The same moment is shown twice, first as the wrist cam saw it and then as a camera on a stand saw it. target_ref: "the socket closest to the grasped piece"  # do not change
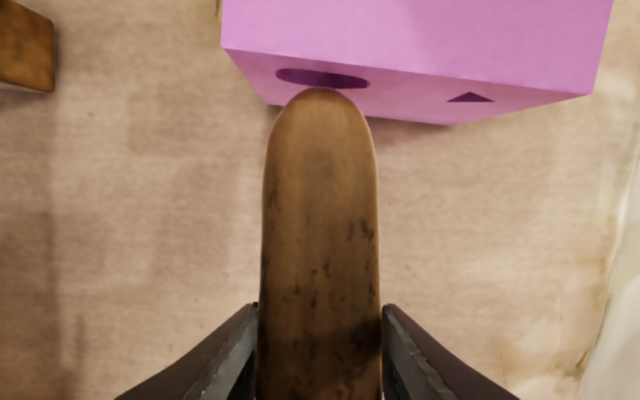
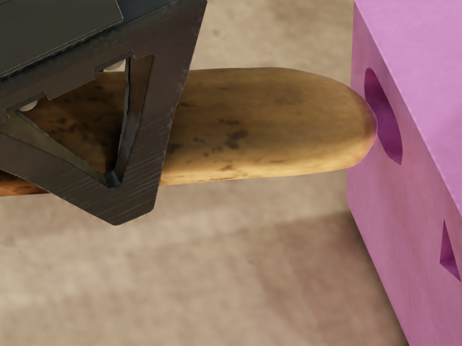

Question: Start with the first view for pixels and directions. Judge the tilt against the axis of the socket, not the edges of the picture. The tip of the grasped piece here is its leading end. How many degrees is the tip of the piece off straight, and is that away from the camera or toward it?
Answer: 15°, away from the camera
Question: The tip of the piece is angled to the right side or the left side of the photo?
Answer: It is angled to the left side.
